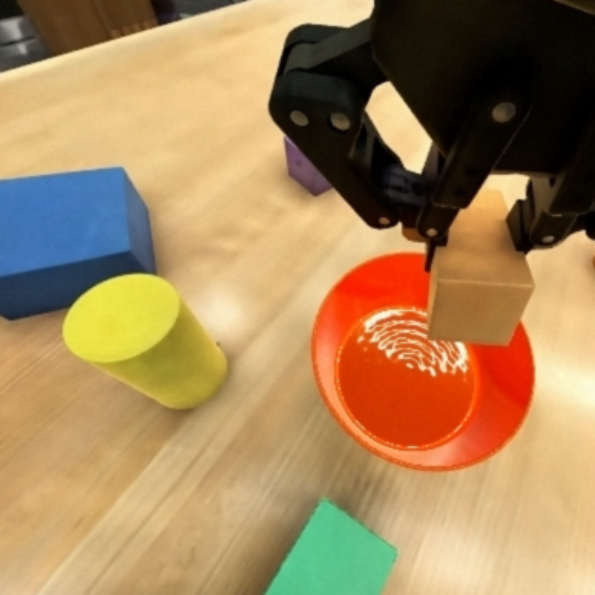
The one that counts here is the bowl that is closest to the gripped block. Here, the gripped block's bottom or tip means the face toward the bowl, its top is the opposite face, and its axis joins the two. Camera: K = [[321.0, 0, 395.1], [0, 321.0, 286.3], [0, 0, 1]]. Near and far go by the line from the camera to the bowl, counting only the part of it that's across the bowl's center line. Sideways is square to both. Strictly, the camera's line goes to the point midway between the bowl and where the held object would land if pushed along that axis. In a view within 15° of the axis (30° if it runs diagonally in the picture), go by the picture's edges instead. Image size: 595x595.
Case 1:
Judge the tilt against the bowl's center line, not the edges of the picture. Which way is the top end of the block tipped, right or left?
It's tipped left.
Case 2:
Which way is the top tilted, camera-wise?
Away from the camera.
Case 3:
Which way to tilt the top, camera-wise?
Toward the camera.
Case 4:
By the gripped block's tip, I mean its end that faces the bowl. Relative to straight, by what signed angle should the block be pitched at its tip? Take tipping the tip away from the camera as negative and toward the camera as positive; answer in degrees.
-5.9°
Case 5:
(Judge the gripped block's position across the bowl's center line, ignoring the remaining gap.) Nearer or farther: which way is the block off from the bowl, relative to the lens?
Farther
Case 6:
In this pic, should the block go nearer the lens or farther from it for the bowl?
Nearer
